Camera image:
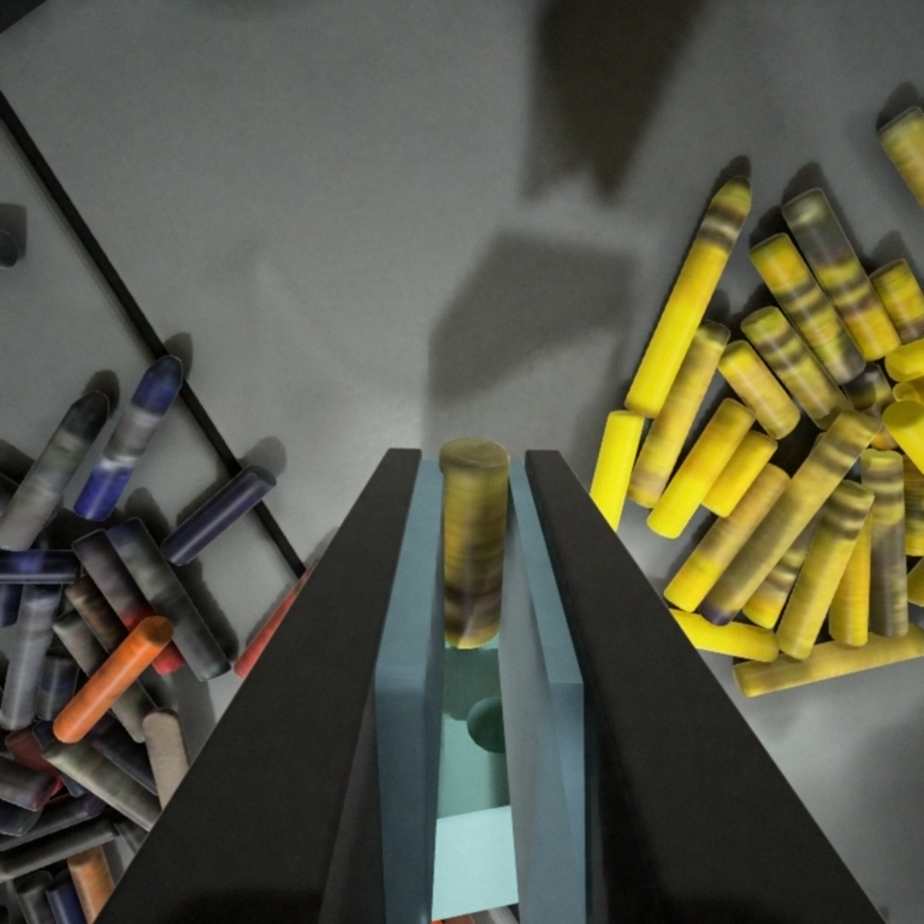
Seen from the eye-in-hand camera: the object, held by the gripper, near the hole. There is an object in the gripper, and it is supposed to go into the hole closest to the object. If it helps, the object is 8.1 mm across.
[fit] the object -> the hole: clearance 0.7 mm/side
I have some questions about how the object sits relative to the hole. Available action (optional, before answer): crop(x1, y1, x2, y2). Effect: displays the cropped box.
crop(180, 400, 600, 820)
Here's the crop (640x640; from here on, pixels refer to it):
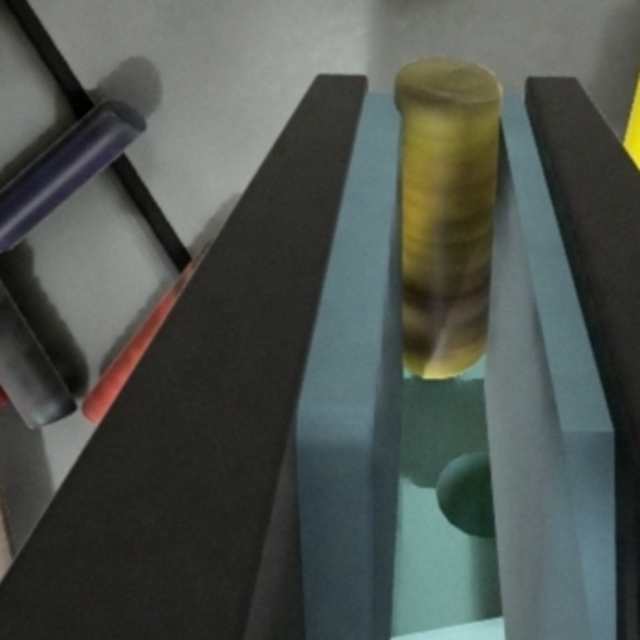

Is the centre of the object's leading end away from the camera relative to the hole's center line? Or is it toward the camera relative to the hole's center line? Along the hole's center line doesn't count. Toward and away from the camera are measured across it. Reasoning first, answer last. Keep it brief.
Leading end at (441, 356), hole at (484, 492)
Gap along the axis ≈ 19.0 mm
Pushed straight in, it lands at (437, 494)
Its miss has a component of 5.9 px toward the camera
Scale that way ≈ 9.02 px/mm
Offset = 5.9 / 9.02 = 0.7 mm
Answer: Toward

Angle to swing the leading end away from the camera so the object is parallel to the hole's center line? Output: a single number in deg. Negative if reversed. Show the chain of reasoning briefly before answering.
If it were straight, the object would be seen about 43° from end-on
It's seen about 48° from end-on
Its back end leans 48 - 43 = 5° away from the camera, so its leading end points toward the camera
Answer: 5

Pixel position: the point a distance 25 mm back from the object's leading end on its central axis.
(449, 99)

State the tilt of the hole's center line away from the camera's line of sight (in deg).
36°

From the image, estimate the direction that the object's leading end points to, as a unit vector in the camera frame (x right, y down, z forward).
[-0.02, 0.91, 0.42]

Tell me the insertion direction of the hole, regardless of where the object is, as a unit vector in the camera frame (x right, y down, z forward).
[-0.01, 0.87, 0.50]

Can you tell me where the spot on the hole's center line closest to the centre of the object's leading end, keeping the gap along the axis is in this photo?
(494, 354)
